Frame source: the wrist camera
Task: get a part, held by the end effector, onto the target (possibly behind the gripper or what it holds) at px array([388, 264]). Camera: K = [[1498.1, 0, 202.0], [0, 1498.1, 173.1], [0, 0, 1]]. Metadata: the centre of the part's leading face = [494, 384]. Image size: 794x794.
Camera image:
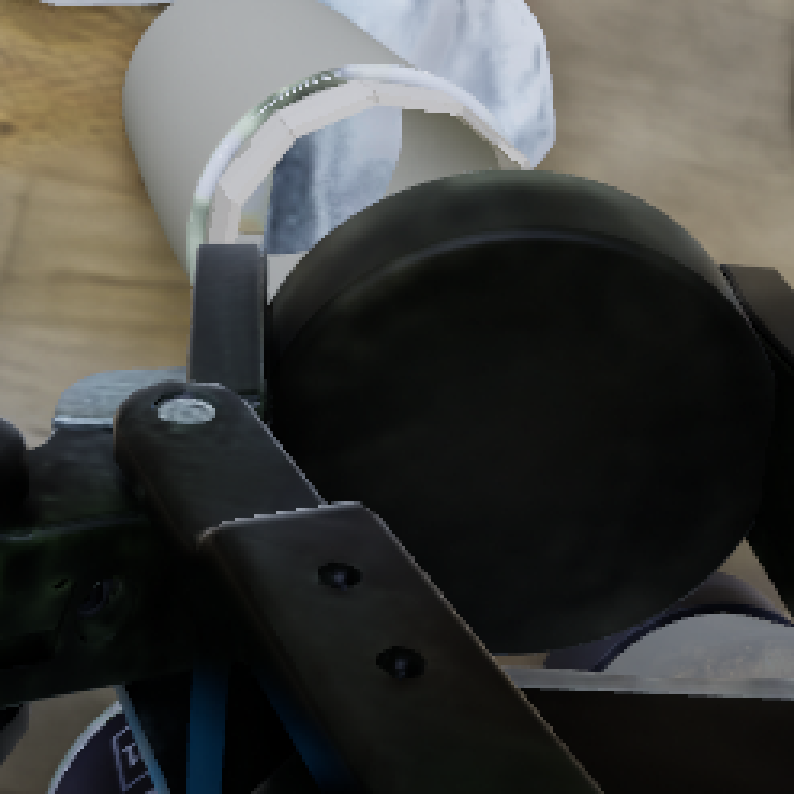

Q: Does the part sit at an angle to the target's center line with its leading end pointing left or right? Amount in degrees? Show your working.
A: Leading end at [494, 384]
10 mm back along its center line: [510, 442]
If it were straight, that would be at [531, 424]
The difference has a component of 18.2 px left
At about 9.75 px/mm, that's 18.2 / 9.75 = 1.9 mm
Its tail end leans asin(1.9 / 10) = 11° that way, so its leading end points right
Answer: 11° right
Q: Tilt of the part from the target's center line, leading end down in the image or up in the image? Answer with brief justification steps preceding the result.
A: Leading end at [494, 384]
10 mm back along its center line: [510, 442]
If it were straight, that would be at [531, 424]
The difference has a component of 18.1 px down in the image
At about 9.46 px/mm, that's 18.1 / 9.46 = 1.9 mm
Its tail end leans asin(1.9 / 10) = 11° that way, so its leading end points up in the image
Answer: Up
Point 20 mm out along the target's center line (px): [438, 317]
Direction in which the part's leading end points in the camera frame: [0.02, -0.44, 0.90]
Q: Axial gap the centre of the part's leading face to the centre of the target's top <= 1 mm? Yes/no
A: No
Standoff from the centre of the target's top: 39.3 mm
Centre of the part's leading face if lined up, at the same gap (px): [499, 381]
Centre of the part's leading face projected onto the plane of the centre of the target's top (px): [384, 266]
